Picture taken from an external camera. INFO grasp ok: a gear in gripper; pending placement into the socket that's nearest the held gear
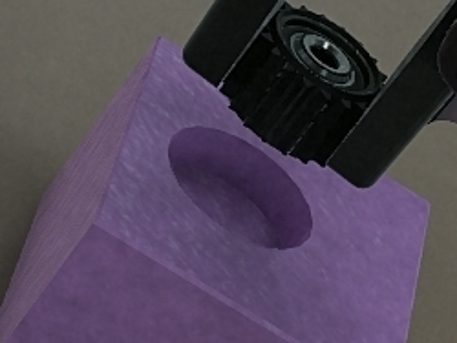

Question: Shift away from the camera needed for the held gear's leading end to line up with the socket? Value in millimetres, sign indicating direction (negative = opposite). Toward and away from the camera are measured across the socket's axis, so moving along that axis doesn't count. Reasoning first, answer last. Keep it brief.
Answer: Leading end at (279, 116), socket at (240, 187)
Gap along the axis ≈ 11.7 mm
Pushed straight in, it lands at (231, 179)
Its miss has a component of 0.2 px away from the camera
Scale that way ≈ 3.86 px/mm
Offset = 0.2 / 3.86 = 0.1 mm
Answer: -0.1
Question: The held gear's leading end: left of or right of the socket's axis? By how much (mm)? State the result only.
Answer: 1.6 mm left
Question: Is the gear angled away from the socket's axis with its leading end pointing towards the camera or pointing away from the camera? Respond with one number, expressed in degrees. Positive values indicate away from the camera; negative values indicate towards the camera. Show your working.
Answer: If it were straight, the gear would be seen about 62° from end-on
It's seen about 63° from end-on
Its rear end leans 63 - 62 = 1° away from the camera, so its leading end points towards the camera
Answer: -1
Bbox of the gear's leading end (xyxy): [212, 61, 345, 171]
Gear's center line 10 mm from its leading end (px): (322, 59)
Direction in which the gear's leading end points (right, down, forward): [-0.54, 0.72, 0.43]
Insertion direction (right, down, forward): [-0.53, 0.72, 0.45]
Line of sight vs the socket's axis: 60°
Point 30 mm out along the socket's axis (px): (367, 20)
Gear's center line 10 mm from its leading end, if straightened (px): (321, 60)
